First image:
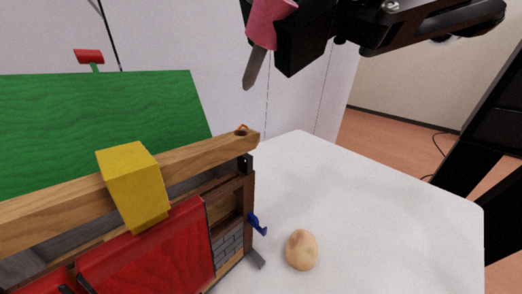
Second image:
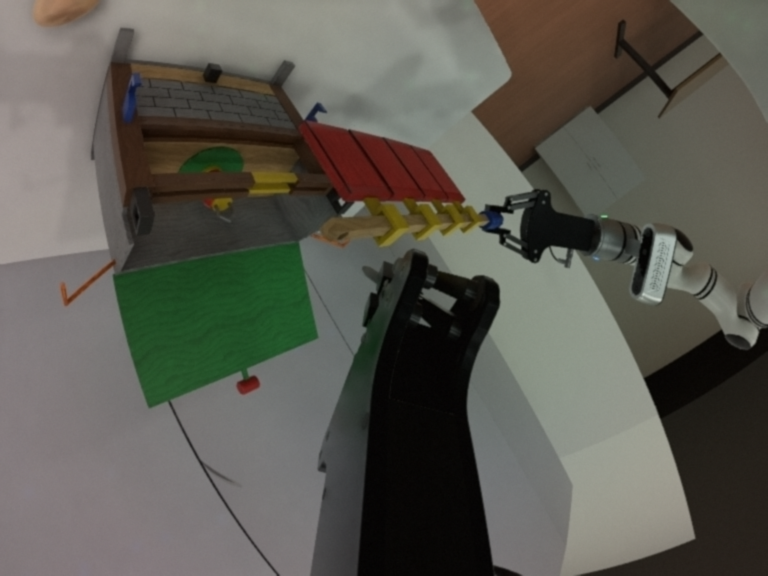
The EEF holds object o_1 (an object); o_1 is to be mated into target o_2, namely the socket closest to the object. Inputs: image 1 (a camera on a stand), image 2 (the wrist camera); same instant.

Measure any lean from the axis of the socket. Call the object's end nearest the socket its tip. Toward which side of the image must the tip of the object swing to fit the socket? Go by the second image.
Right
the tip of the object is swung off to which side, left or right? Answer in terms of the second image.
left
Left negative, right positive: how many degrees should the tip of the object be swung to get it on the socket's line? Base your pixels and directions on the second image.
19.2°
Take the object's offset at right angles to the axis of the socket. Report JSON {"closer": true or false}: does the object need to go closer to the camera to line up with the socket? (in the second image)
{"closer": false}
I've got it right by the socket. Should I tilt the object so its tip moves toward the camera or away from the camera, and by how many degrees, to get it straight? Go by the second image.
Tip toward the camera, 18.2°
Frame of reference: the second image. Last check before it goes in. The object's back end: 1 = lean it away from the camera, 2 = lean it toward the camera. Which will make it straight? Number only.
1
